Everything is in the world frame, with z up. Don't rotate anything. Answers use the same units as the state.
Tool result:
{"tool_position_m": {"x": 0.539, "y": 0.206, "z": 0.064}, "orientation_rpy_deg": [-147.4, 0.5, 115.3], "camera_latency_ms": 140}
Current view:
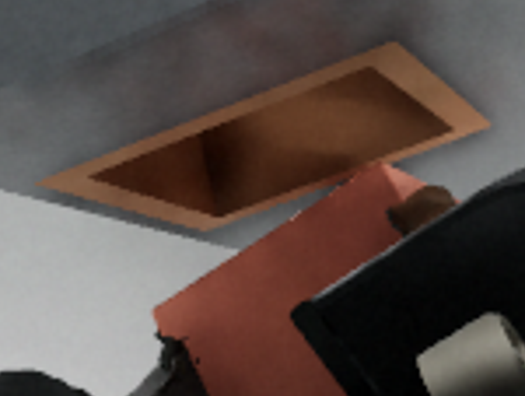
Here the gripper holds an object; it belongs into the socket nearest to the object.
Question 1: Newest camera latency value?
140 ms
